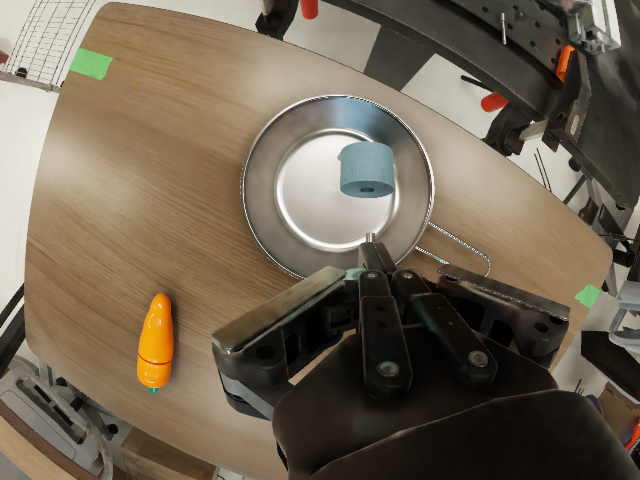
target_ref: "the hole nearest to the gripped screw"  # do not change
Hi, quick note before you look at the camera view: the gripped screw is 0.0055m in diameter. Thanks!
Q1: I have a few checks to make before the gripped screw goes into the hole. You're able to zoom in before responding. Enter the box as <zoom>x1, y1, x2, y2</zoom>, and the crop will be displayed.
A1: <zoom>300, 170, 400, 270</zoom>
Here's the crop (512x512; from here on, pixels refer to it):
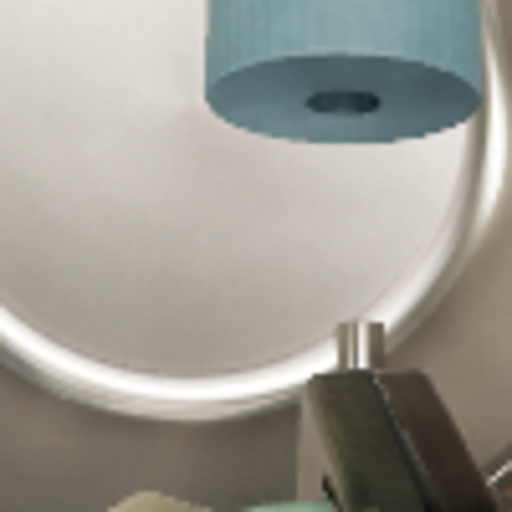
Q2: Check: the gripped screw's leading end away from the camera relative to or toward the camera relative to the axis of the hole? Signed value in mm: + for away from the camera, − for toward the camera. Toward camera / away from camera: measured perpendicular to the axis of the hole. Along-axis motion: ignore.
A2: 0.5
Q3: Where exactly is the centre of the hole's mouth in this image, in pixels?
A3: (343, 103)
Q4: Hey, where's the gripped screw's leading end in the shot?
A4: (359, 323)
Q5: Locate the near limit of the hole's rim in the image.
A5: (343, 90)
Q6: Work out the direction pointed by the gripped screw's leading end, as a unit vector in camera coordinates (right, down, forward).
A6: [-0.03, -0.99, 0.10]
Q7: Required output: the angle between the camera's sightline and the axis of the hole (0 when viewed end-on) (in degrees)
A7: 71
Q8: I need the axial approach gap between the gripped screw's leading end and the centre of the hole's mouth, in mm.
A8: 25.5
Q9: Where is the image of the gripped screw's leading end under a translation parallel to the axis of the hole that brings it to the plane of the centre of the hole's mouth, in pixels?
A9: (360, 104)
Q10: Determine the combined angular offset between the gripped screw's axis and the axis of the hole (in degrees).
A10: 6
